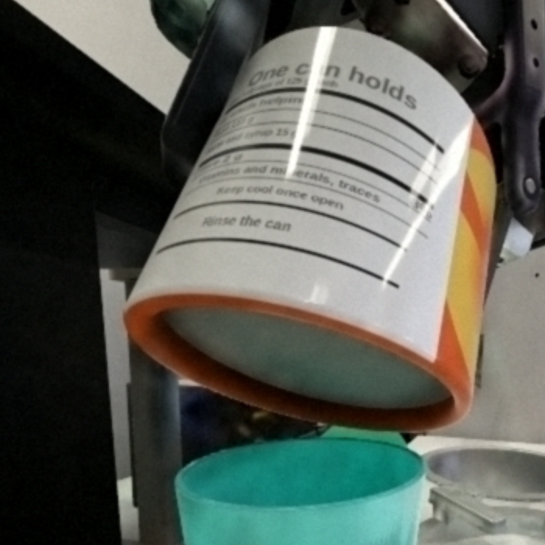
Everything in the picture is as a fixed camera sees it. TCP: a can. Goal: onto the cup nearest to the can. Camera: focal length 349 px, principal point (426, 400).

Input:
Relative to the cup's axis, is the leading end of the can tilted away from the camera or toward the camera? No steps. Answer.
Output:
toward
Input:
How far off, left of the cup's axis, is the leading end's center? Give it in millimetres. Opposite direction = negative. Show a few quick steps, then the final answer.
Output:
Leading end at (315, 391), cup at (313, 461)
Gap along the axis ≈ 15.0 mm
Pushed straight on, it lands at (315, 461)
Its miss has a component of 1.6 px right
Scale that way ≈ 4.91 px/mm
Offset = 1.6 / 4.91 = 0.3 mm
=> -0.3
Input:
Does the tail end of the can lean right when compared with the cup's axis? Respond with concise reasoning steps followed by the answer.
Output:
Leading end at (315, 391)
50 mm back along its center line: (364, 209)
If it were straight, that would be at (315, 134)
The difference has a component of 55.7 px right
At about 4.66 px/mm, that's 55.7 / 4.66 = 12.0 mm
Its tail end leans asin(12.0 / 50) = 14° that way, so its leading end points left
=> yes
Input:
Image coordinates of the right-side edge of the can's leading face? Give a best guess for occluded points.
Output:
(458, 425)
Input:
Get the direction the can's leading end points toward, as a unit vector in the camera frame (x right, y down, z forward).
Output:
[-0.15, 0.94, -0.32]
